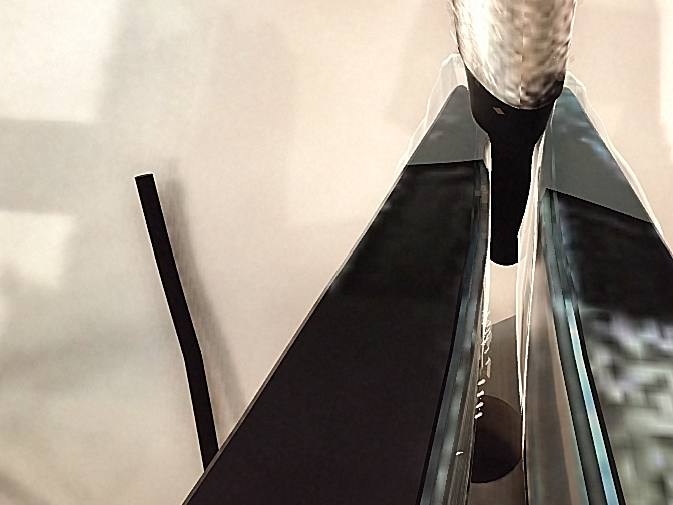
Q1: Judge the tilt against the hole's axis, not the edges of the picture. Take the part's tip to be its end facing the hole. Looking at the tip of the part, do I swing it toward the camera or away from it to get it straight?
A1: Toward
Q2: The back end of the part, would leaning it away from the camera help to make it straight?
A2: Yes
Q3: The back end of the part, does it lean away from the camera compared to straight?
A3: No
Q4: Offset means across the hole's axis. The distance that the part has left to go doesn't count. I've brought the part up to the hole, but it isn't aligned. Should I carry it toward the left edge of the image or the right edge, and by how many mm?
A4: The left edge, 5.2 mm
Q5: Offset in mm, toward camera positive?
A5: -7.5 mm
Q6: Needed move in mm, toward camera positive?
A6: 7.5 mm
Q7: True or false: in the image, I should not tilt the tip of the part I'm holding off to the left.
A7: True
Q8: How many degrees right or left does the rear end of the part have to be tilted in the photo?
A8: 2.3° left.
